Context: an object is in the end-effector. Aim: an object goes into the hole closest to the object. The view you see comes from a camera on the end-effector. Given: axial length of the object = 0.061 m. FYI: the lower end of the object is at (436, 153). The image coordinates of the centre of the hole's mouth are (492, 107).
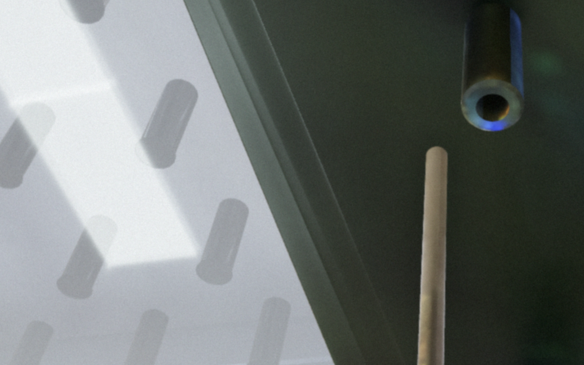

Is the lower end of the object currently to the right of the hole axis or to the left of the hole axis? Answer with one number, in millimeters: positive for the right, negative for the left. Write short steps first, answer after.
Leading end at (436, 153), hole at (492, 107)
Gap along the axis ≈ 14.0 mm
Pushed straight in, it lands at (443, 69)
Its miss has a component of 50.7 px to the left
Scale that way ≈ 9.39 px/mm
Offset = 50.7 / 9.39 = 5.4 mm
So: -5.4

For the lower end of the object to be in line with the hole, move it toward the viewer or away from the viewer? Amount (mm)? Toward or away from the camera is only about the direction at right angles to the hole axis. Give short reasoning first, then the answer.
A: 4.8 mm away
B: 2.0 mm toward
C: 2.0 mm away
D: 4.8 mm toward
Leading end at (436, 153), hole at (492, 107)
Gap along the axis ≈ 14.0 mm
Pushed straight in, it lands at (443, 69)
Its miss has a component of 36.7 px toward the viewer
Scale that way ≈ 7.7 px/mm
Offset = 36.7 / 7.7 = 4.8 mm
So: A

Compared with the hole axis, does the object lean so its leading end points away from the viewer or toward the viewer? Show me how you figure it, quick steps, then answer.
If it were straight, the object would be seen about 39° from end-on
It's seen about 42° from end-on
Its tail end leans 42 - 39 = 3° away from the viewer, so its leading end points toward the viewer
So: toward
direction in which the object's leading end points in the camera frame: [0.05, -0.69, 0.73]
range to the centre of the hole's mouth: 10.4 cm
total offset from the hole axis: 7.2 mm
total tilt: 4 degrees
